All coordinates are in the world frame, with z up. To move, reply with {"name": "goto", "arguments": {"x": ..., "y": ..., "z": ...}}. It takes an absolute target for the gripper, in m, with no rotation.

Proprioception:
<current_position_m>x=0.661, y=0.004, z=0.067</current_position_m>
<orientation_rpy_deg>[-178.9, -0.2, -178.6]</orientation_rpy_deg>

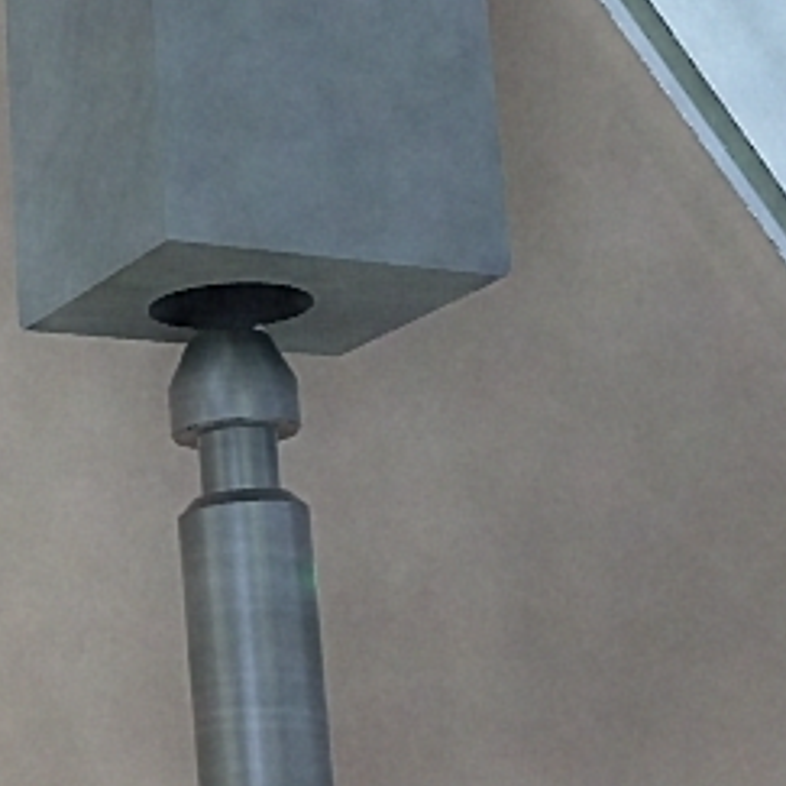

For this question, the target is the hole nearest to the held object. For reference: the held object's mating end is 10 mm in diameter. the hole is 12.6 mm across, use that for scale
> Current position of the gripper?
x=0.661, y=0.004, z=0.067
